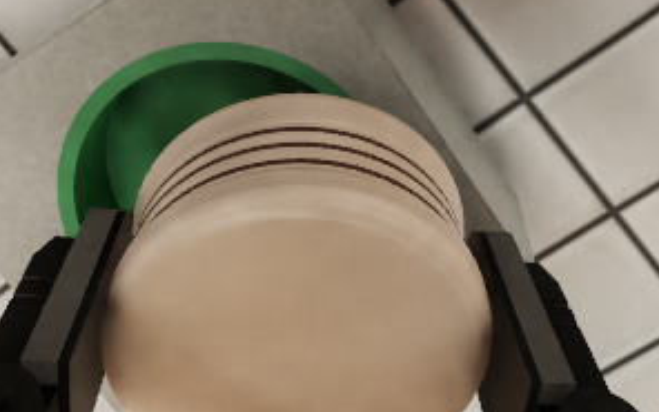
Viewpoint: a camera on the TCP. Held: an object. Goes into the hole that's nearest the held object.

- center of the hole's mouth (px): (227, 207)
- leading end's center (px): (299, 233)
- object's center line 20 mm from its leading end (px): (298, 311)
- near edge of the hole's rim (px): (270, 67)
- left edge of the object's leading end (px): (137, 198)
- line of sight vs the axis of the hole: 33°
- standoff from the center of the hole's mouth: 8.3 mm
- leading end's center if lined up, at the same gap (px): (218, 230)
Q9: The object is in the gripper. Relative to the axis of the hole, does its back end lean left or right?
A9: right
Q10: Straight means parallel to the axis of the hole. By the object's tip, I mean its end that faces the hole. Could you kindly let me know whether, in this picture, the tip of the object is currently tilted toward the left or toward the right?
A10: The tip is tilted toward the left.
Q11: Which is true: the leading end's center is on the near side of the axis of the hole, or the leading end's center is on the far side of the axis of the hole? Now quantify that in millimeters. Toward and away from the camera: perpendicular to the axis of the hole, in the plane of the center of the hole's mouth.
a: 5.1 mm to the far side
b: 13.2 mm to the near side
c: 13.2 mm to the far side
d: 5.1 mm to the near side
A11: d
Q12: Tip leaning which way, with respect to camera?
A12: Toward the camera.
